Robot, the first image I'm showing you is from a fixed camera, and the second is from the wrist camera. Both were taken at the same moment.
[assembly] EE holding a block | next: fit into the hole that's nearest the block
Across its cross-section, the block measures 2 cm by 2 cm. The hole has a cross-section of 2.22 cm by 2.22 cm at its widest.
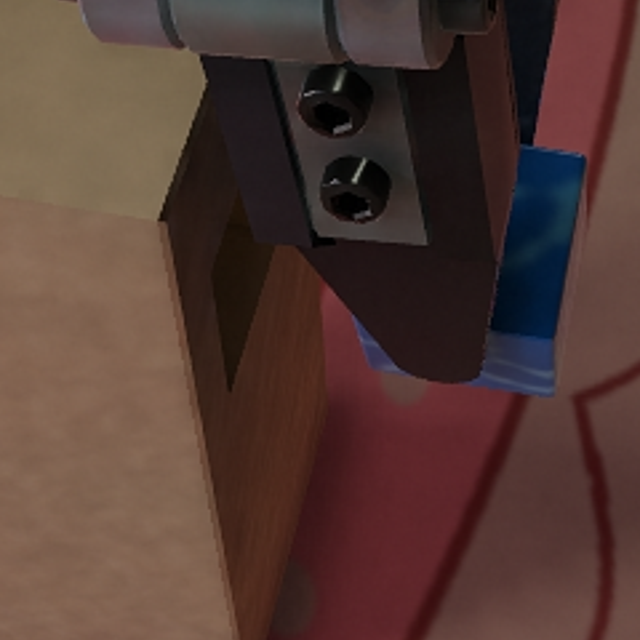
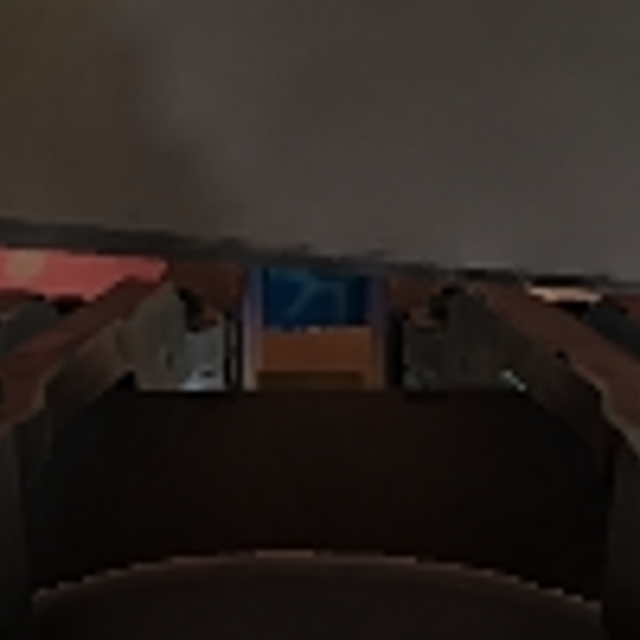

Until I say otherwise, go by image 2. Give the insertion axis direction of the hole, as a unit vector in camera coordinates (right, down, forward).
[0.02, 0.97, 0.22]
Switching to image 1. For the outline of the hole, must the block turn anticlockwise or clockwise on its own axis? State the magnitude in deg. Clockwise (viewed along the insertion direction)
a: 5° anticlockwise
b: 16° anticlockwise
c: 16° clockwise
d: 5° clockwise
c
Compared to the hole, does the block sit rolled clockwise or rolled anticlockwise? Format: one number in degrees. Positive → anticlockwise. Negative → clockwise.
16
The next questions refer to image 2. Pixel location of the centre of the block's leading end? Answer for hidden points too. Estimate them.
(308, 318)
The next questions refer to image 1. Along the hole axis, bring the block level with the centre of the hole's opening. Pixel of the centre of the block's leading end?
(244, 228)
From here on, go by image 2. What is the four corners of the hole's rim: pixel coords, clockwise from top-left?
(249, 371), (362, 371), (369, 401), (243, 401)
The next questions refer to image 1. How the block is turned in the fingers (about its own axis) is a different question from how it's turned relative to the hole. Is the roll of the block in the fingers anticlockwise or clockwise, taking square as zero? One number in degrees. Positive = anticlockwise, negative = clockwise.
17
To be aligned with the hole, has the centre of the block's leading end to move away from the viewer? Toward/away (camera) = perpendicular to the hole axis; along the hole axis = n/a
Yes
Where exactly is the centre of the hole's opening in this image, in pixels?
(248, 250)
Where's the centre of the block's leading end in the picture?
(377, 249)
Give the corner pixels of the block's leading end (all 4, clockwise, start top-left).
(387, 119), (404, 197), (366, 371), (346, 309)
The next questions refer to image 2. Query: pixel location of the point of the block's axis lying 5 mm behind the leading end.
(308, 291)
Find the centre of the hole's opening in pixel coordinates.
(306, 385)
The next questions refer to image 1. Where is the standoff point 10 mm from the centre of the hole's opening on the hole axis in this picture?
(344, 265)
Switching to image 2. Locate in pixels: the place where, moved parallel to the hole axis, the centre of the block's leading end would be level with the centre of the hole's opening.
(308, 391)
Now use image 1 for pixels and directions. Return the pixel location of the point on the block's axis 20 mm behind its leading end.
(572, 279)
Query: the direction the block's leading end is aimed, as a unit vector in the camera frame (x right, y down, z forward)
[-0.99, -0.15, -0.01]
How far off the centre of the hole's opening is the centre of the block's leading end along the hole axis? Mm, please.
13.6 mm
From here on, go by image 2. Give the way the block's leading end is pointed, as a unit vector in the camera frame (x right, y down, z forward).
[0.01, 0.97, 0.24]
